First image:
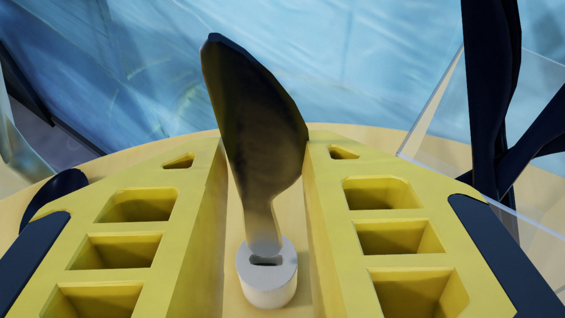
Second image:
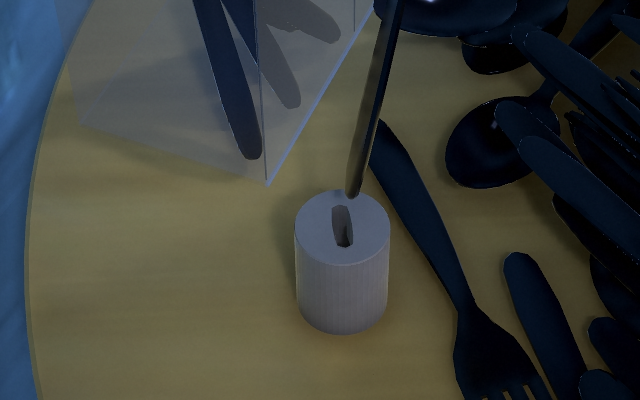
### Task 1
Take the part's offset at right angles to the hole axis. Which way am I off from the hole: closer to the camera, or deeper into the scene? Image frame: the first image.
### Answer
Closer to the camera.

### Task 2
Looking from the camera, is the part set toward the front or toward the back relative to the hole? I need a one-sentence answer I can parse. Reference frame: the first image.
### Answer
It is set toward the front.

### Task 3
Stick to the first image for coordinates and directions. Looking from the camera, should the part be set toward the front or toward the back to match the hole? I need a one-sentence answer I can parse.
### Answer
It should be set toward the back.

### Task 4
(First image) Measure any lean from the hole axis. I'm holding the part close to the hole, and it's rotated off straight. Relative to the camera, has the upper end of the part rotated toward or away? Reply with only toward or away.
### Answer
toward
